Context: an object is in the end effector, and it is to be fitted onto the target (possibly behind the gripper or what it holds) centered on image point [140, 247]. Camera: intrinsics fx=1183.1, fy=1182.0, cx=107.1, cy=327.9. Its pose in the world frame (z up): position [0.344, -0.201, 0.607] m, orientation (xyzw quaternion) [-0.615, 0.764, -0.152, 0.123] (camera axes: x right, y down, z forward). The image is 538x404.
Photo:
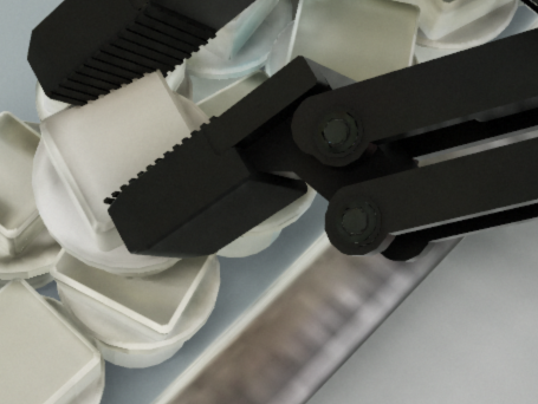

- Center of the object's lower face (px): (135, 217)
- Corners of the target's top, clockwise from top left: (113, 165), (233, 224), (168, 334), (45, 271)
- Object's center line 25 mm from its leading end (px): (127, 155)
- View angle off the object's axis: 19°
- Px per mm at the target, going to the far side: 5.9
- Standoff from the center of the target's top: 1.9 mm
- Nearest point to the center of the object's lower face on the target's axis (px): (140, 241)
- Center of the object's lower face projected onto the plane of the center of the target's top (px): (135, 223)
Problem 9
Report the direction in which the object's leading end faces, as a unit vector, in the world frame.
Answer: [0.14, -0.09, -0.99]
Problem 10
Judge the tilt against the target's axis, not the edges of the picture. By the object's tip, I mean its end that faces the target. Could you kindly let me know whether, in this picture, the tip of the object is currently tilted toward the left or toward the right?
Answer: The tip is tilted toward the right.
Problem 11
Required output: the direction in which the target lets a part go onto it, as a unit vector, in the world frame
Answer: [0.00, 0.00, -1.00]
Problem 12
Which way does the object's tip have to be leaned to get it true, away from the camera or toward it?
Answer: Toward
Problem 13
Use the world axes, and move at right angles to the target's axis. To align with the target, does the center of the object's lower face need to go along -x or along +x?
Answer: -x
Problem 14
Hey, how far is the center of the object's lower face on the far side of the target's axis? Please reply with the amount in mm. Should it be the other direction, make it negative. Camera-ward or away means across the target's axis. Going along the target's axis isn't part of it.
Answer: 4.1
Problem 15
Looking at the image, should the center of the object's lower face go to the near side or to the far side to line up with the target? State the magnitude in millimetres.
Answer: Near side, 4.1 mm
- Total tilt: 10°
